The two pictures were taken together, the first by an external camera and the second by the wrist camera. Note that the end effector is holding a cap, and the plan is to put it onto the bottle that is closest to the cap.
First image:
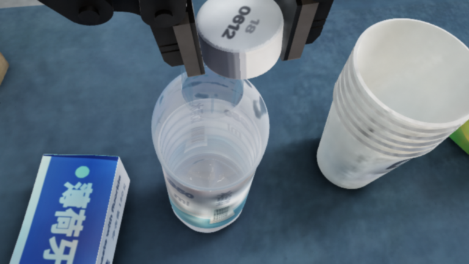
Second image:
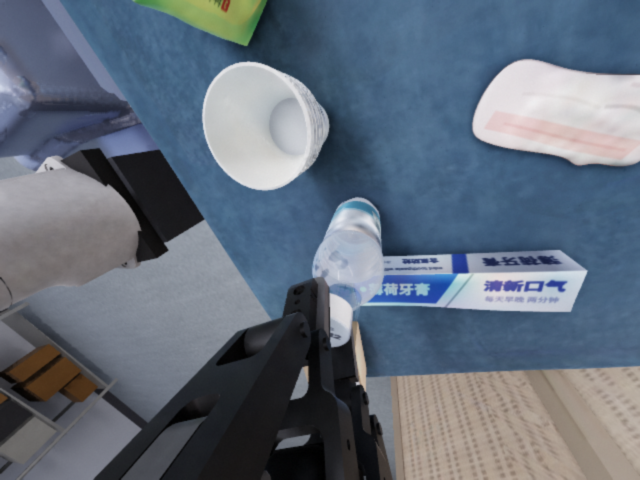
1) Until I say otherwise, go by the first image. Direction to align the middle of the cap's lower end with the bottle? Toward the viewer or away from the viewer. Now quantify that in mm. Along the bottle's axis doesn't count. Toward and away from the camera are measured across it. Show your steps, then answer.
The first image: leading end at (240, 49), bottle at (213, 69)
The second image: leading end at (327, 308), bottle at (340, 311)
Let g be the gap along the axis, d the offset away from the first image's camera, and s the offset to the right in the first image
s ≈ 9.6 mm
In the first image it looks 8.1 mm out along the axis: 0.6 g + 0.8 d - 0.04 s = 8.1
In the second image it looks -7.5 mm across the axis (right is positive): -0.97 d - 0.26 s = -7.5
Solving: g = 7.3 mm, d = 5.2 mm
Answer: Toward, 5.2 mm

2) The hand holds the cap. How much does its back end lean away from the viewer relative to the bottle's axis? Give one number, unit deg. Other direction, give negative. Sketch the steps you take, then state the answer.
If it were straight, the cap would be seen about 40° from end-on
It's seen about 42° from end-on
Its back end leans 42 - 40 = 2° away from the viewer, so its leading end points toward the viewer
Answer: 2

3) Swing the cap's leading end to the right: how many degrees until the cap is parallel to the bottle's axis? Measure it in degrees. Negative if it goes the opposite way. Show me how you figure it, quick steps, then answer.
Leading end at (240, 49)
10 mm back along its center line: (239, 29)
If it were straight, that would be at (243, 30)
The difference has a component of 3.4 px to the left
At about 2.8 px/mm, that's 3.4 / 2.8 = 1.2 mm
Its back end leans asin(1.2 / 10) = 7° that way, so its leading end points to the right
Answer: -7

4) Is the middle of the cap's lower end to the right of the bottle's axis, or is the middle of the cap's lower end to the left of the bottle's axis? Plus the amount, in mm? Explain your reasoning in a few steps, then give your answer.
Leading end at (240, 49), bottle at (213, 69)
Gap along the axis ≈ 7.3 mm
Pushed straight on, it lands at (238, 61)
Its miss has a component of 24.6 px to the right
Scale that way ≈ 2.55 px/mm
Offset = 24.6 / 2.55 = 9.6 mm
Answer: Right, 9.6 mm
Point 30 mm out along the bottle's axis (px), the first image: (216, 12)
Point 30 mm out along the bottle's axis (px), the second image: (332, 353)
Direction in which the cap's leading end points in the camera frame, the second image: [0.21, -0.57, 0.79]
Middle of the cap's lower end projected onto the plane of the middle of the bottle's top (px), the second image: (329, 300)
